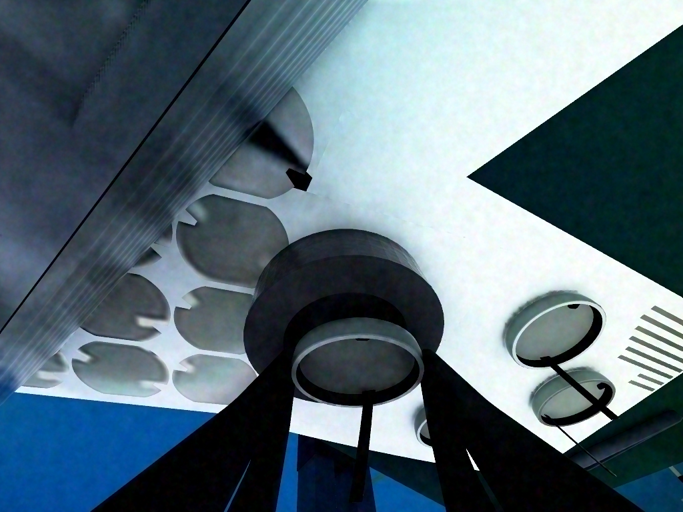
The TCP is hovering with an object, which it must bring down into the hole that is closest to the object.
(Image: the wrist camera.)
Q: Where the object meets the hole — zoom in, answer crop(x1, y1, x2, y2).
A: crop(160, 152, 520, 512)
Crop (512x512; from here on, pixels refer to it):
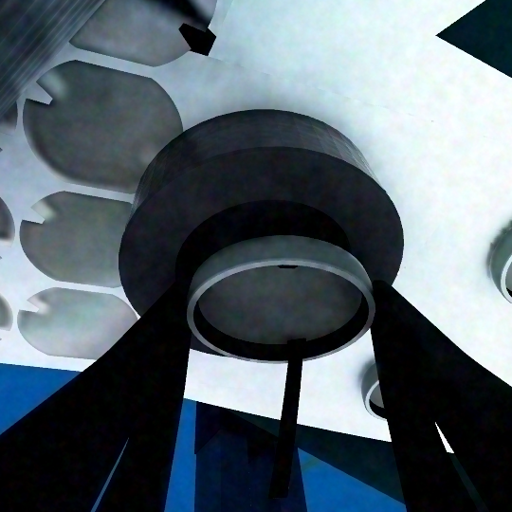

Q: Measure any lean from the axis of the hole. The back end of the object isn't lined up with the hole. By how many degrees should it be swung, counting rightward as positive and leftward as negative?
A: +5°

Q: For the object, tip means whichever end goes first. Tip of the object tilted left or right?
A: Right

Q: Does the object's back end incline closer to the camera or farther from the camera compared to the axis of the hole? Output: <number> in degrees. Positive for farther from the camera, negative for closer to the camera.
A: 7

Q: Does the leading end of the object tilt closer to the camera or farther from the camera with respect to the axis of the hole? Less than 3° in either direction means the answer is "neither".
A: closer

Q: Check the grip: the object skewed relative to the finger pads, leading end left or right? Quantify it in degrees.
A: left, 2°
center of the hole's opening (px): (265, 271)
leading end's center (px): (279, 287)
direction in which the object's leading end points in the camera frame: [-0.01, -0.60, 0.80]
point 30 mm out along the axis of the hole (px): (279, 375)
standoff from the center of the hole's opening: 0.0061 m
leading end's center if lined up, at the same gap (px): (267, 288)
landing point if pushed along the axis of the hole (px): (276, 270)
